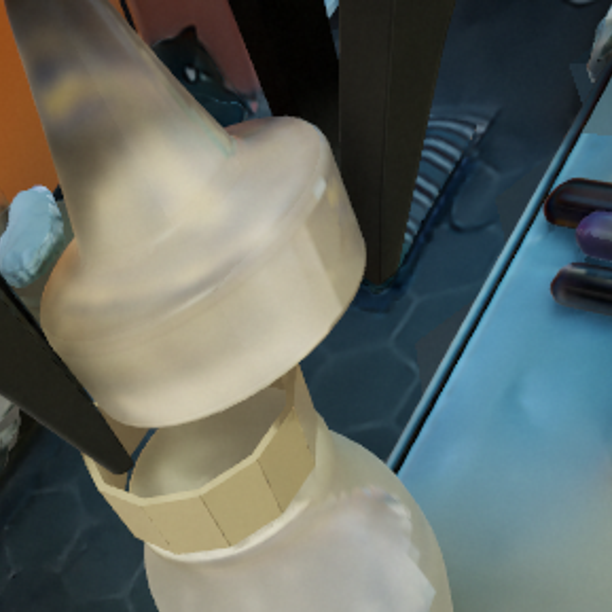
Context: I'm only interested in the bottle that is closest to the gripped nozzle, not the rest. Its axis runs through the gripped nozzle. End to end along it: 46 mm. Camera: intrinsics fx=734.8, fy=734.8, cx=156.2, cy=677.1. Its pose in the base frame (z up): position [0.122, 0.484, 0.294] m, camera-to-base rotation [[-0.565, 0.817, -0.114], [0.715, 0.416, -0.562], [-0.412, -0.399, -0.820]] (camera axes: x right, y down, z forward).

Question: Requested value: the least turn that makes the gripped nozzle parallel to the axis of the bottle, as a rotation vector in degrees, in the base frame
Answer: [-9, 5, 0]
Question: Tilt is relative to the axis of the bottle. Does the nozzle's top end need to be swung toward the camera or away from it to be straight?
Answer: The top end needs to be swung toward the camera.
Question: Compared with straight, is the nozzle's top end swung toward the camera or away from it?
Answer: The top end is swung away from the camera.
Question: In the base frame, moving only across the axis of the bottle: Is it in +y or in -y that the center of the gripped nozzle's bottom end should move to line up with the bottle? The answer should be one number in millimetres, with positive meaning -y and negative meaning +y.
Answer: 8
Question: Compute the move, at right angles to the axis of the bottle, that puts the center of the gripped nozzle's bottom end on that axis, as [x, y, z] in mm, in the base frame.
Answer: [8.0, -8.0, 0.0]
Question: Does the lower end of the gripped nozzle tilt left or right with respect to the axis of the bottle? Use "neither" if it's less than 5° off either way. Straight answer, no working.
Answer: neither
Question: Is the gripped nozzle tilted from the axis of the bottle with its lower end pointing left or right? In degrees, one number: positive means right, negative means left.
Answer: 1
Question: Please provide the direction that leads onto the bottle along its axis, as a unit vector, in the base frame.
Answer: [0.00, 0.00, -1.00]
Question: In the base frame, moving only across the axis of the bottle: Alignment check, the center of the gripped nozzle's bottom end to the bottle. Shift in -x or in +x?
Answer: +x
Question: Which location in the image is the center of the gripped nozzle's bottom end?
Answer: x=224, y=326
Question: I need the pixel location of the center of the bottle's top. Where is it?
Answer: x=183, y=407
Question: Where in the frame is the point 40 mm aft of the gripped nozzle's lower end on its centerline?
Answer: x=79, y=16
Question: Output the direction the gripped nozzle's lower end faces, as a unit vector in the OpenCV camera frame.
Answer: [0.47, 0.52, 0.71]
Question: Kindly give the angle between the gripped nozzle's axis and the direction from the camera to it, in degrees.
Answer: 63°
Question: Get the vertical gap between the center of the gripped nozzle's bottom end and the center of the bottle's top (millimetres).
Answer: 11 mm
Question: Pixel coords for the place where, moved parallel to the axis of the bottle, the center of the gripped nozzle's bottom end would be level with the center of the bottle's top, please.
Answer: x=246, y=379
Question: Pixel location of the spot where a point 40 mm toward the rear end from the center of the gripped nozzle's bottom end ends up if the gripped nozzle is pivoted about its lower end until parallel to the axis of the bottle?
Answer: x=96, y=26
